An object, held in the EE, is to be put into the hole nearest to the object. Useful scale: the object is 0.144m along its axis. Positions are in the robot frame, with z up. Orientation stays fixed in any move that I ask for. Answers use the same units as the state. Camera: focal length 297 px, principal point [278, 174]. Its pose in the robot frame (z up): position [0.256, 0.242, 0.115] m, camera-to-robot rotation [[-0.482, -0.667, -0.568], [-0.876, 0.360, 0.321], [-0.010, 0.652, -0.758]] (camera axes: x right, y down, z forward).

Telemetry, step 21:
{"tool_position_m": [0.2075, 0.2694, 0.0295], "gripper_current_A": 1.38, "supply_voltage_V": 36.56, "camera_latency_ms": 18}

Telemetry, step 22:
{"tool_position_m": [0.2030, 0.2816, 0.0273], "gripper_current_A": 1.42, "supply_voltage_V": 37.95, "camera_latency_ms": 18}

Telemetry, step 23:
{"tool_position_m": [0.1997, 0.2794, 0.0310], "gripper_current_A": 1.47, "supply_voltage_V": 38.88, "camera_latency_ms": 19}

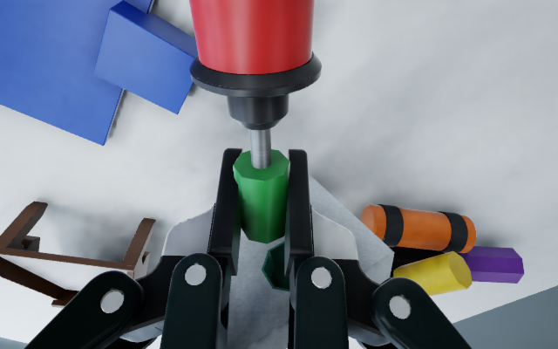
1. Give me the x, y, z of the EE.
[0.1997, 0.2794, 0.0310]
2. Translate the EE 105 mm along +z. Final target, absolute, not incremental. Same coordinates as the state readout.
[0.1997, 0.2794, 0.1360]
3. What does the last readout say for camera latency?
19 ms
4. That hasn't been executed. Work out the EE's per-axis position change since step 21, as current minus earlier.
[-0.0078, 0.0100, 0.0015]
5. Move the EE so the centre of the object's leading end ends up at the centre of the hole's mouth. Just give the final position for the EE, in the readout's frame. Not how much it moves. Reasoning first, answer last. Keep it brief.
Now at [0.1997, 0.2794, 0.0310]
Move by [-0.0189, -0.0010, 0.0056]
x: 0.1997 - 0.0189 = 0.1808
y: 0.2794 - 0.0010 = 0.2784
z: 0.0310 + 0.0056 = 0.0366
So: [0.1808, 0.2784, 0.0366]
